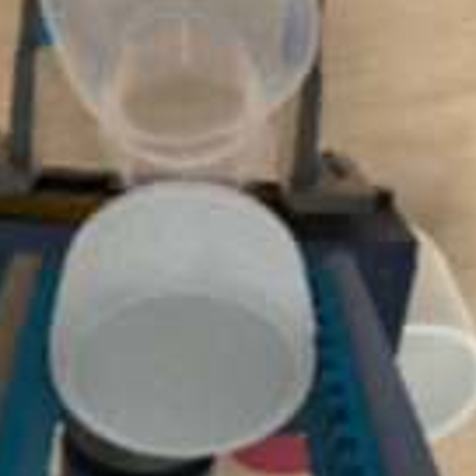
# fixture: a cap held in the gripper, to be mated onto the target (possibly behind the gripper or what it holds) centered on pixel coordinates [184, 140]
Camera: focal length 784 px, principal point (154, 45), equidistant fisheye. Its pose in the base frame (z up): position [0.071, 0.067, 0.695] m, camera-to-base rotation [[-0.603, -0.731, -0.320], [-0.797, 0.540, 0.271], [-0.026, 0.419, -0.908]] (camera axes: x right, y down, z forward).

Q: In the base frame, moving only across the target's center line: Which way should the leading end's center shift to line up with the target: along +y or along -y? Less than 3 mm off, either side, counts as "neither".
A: -y
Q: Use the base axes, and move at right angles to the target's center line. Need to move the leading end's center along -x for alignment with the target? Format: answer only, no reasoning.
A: No
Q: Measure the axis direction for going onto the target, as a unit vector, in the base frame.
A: [0.00, 0.00, -1.00]
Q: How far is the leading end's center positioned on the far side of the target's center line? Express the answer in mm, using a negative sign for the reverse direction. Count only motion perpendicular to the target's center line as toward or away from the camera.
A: 7.4
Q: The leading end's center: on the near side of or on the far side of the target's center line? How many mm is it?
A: 7.4 mm to the far side
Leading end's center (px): (183, 272)
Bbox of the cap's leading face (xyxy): [71, 174, 296, 355]
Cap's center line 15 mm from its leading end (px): (183, 342)
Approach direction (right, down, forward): [0.03, -0.42, 0.91]
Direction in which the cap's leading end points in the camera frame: [0.03, -0.33, 0.94]
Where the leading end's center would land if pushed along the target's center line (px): (182, 178)
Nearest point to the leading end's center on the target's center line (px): (185, 231)
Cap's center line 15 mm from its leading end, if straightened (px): (184, 350)
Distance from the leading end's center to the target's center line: 7.4 mm
